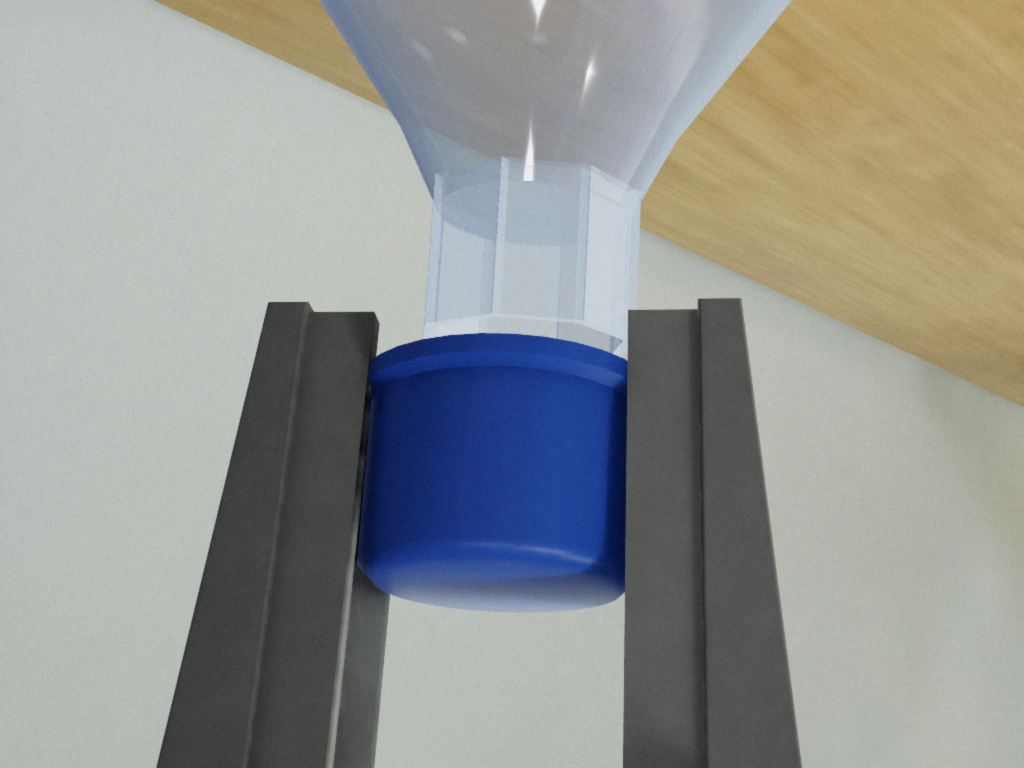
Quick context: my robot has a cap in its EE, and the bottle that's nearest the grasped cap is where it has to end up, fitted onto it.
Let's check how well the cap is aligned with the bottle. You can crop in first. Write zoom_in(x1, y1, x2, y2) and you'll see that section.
zoom_in(200, 190, 690, 680)
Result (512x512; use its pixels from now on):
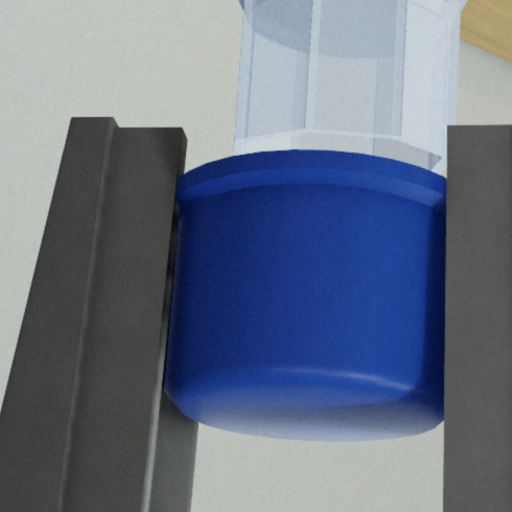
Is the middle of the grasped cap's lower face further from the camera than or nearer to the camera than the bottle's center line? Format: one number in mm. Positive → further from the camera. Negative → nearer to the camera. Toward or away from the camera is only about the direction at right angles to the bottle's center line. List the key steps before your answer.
Leading end at x=320, y=210, bottle at x=339, y=158
Gap along the axis ≈ 8.9 mm
Pushed straight on, it lands at x=325, y=133
Its miss has a component of 24.8 px nearer to the camera
Scale that way ≈ 2.08 px/mm
Offset = 24.8 / 2.08 = 11.9 mm
So: -11.9
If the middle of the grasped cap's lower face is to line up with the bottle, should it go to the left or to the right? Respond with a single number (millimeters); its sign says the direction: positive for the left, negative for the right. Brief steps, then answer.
Leading end at x=320, y=210, bottle at x=339, y=158
Gap along the axis ≈ 8.9 mm
Pushed straight on, it lands at x=325, y=133
Its miss has a component of 15.8 px to the left
Scale that way ≈ 8.57 px/mm
Offset = 15.8 / 8.57 = 1.8 mm
So: -1.8
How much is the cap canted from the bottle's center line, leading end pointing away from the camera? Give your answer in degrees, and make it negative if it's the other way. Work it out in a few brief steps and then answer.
If it were straight, the cap would be seen about 79° from end-on
It's seen about 69° from end-on
Its back end leans 79 - 69 = 10° nearer to the camera, so its leading end points further from the camera
So: 10
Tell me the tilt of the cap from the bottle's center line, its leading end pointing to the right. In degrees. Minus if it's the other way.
-1
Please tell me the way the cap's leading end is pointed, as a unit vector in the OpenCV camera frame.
[0.04, -0.93, 0.36]
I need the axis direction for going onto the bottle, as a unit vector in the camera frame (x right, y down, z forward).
[0.06, -0.98, 0.20]
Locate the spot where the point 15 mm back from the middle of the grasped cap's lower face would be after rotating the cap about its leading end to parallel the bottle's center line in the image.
x=312, y=346
